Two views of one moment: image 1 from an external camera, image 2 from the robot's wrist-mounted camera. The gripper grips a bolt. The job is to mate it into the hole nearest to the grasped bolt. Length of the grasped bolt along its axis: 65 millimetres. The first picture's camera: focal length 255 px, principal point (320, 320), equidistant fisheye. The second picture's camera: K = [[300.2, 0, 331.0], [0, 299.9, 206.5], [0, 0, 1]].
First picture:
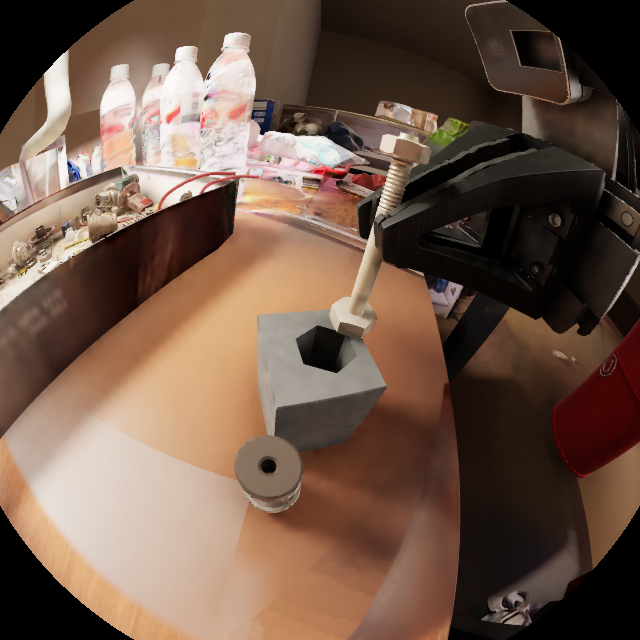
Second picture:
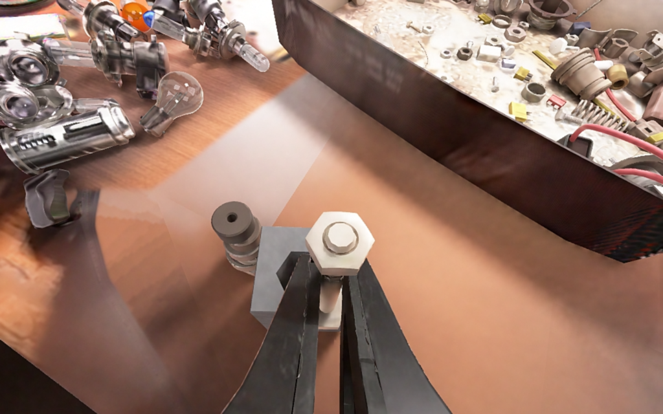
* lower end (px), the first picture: (351, 323)
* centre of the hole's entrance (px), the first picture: (326, 347)
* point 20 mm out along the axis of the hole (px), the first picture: (340, 300)
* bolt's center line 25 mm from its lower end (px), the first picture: (370, 265)
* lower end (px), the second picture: (326, 308)
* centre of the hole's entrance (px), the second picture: (302, 273)
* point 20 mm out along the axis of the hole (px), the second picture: (300, 256)
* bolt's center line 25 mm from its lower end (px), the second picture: (329, 291)
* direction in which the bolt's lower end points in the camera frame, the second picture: [-0.06, 0.49, 0.87]
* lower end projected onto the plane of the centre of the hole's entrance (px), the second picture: (326, 308)
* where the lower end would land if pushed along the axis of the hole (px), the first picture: (350, 323)
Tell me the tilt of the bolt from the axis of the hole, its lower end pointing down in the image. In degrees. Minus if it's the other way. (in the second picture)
0.3
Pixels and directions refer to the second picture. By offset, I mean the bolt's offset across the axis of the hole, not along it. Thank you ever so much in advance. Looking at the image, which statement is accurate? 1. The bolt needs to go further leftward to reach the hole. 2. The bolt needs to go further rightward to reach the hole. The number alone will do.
1
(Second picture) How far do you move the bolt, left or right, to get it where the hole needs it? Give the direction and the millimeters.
9.3 mm left
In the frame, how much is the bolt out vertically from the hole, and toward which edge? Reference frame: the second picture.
12.9 mm, toward the bottom edge
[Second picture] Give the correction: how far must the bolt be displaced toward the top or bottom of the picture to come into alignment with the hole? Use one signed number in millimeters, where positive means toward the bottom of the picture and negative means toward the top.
-12.9 mm
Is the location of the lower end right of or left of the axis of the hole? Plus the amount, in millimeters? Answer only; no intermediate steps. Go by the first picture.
5.4 mm right
